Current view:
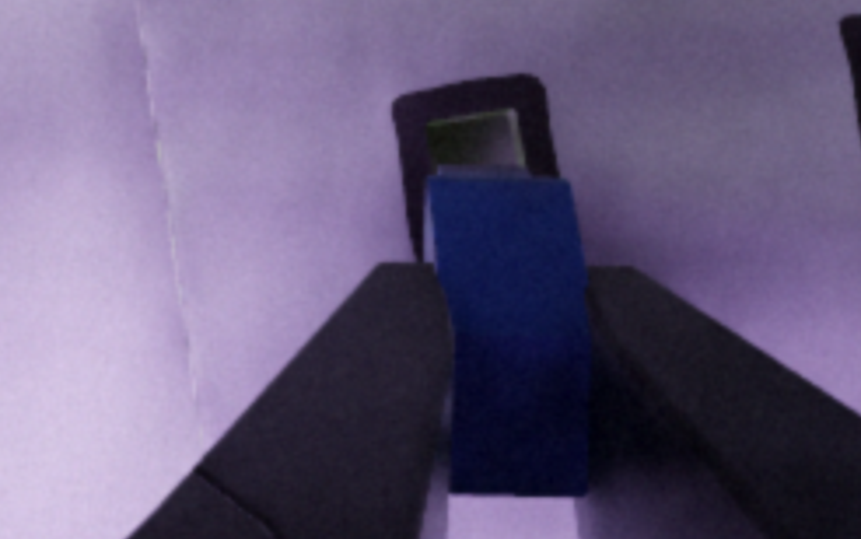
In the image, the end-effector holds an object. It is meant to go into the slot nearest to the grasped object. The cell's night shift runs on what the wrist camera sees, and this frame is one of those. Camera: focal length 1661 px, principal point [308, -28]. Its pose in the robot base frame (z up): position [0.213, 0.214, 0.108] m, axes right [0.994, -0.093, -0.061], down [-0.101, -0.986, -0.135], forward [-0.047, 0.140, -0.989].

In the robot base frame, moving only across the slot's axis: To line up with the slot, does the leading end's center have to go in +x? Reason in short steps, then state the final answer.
Move right ≈ 1.2 mm, along [1.00, -0.09, 0.00]
Move down in the image ≈ -3.6 mm, along [-0.09, -1.00, 0.00]
x: 1.2 × 1.0 + -3.6 × -0.09 = 1.5 mm
Answer: Yes
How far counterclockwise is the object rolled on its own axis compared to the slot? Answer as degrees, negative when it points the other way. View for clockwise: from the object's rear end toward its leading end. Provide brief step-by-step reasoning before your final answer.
Across its leading end, its midline runs from [435, 287] to [524, 289]
Matched to the slot, that would run from [435, 295] to [523, 281]
So it's rolled about 11° clockwise
Answer: -11
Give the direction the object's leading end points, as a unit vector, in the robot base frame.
[-0.02, 0.24, -0.97]
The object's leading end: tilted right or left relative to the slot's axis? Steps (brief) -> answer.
Leading end at [479, 288]
20 mm back along its center line: [508, 381]
If it were straight, that would be at [493, 305]
The difference has a component of 14.5 px right
At about 16.14 px/mm, that's 14.5 / 16.14 = 0.9 mm
Its rear end leans asin(0.9 / 20) = 3° that way, so its leading end points left
Answer: Left
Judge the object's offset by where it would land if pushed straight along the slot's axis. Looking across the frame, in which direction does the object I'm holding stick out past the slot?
To the left.
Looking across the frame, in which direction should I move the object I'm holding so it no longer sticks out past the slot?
To the right.
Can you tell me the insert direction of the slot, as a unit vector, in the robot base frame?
[0.00, 0.00, -1.00]
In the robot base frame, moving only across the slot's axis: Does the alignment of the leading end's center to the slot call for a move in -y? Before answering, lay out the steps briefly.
Move right ≈ 1.2 mm, along [1.00, -0.09, 0.00]
Move down in the image ≈ -3.6 mm, along [-0.09, -1.00, 0.00]
y: 1.2 × -0.09 + -3.6 × -1.0 = 3.5 mm
Answer: No
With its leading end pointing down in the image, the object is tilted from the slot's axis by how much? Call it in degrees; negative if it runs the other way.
-14
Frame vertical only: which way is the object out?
Toward the bottom
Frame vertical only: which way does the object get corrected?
Toward the top
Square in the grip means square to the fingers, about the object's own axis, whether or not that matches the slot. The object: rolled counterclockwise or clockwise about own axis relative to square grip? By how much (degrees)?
0°
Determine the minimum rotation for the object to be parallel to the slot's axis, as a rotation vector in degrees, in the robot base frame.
[-14, -1, 0]
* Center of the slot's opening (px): [491, 237]
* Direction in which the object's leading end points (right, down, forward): [0.01, -0.10, 0.99]
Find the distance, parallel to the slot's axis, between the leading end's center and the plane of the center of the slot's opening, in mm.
Hard to tell when looking along the axis: about 3 to 17 mm. A look from the side would help.
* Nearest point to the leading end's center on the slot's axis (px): [495, 239]
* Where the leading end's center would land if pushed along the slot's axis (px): [476, 284]
